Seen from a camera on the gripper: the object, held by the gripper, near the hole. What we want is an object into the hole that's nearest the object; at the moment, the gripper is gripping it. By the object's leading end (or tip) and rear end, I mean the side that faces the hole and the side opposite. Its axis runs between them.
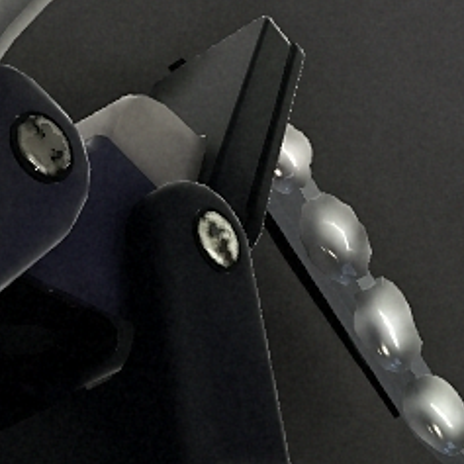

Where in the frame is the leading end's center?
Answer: (306, 257)
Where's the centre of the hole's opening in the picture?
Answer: (291, 246)
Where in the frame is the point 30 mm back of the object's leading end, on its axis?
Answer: (380, 315)
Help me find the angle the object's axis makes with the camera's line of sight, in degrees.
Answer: 25.0°
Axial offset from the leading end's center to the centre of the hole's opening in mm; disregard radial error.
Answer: 8 mm
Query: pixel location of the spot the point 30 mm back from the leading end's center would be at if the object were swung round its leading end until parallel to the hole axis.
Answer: (377, 324)
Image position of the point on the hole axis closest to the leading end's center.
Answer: (306, 260)
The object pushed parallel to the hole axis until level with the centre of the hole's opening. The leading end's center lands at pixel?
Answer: (291, 243)
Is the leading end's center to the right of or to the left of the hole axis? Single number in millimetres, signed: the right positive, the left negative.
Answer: 0
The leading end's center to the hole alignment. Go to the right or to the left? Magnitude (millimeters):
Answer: 0 mm
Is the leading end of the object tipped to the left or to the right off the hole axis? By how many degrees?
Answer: left, 0.7°
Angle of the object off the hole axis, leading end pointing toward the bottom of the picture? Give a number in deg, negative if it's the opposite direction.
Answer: 2.0
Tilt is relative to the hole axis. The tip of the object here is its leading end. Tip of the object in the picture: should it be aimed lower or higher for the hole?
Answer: higher
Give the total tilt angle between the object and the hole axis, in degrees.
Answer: 2.2°
